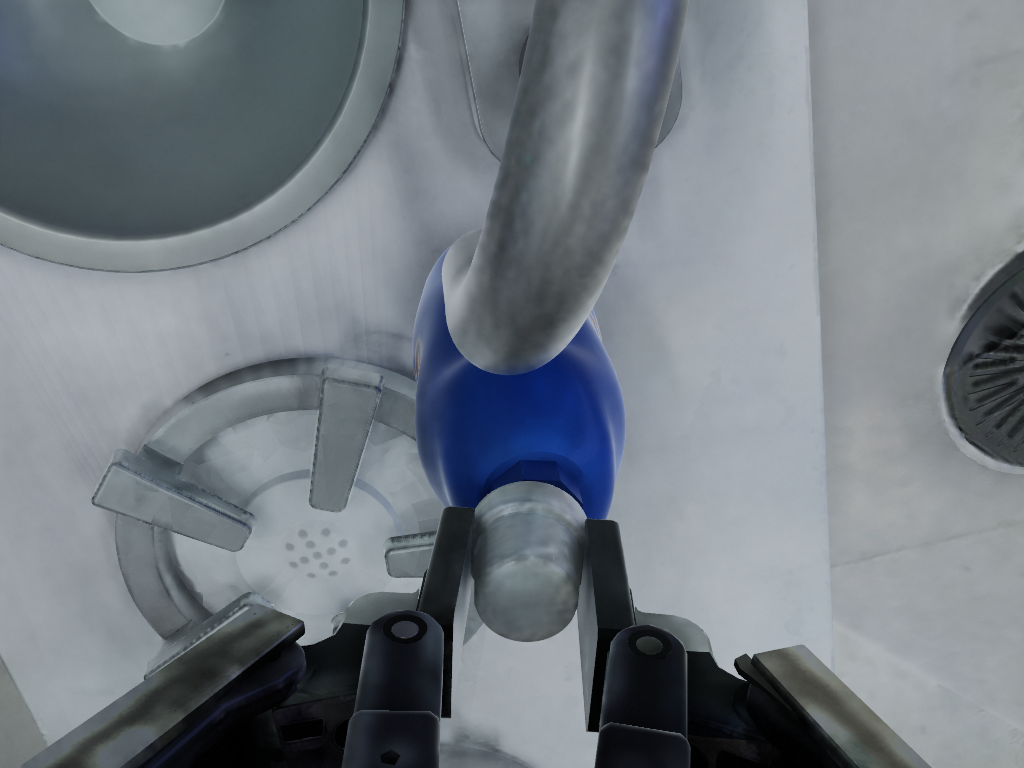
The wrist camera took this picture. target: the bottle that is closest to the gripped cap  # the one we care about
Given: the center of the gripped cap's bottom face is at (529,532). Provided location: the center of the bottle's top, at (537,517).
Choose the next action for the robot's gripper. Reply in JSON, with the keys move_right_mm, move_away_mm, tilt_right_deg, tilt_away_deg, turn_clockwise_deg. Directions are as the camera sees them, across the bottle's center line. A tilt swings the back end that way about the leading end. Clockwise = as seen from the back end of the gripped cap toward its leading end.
{"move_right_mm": 2.3, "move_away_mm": 0.3, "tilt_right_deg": 6, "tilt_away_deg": 2, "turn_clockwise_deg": 0}
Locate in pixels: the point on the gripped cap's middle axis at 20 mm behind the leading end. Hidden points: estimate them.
(527,591)
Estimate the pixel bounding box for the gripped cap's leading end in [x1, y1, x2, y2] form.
[468, 479, 589, 582]
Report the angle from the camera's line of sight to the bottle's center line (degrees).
33°
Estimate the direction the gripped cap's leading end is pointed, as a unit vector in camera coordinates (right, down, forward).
[0.03, -0.41, 0.91]
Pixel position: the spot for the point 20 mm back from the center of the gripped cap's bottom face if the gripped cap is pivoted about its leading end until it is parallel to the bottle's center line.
(539,592)
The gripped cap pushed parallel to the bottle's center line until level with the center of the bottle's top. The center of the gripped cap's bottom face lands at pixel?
(526,518)
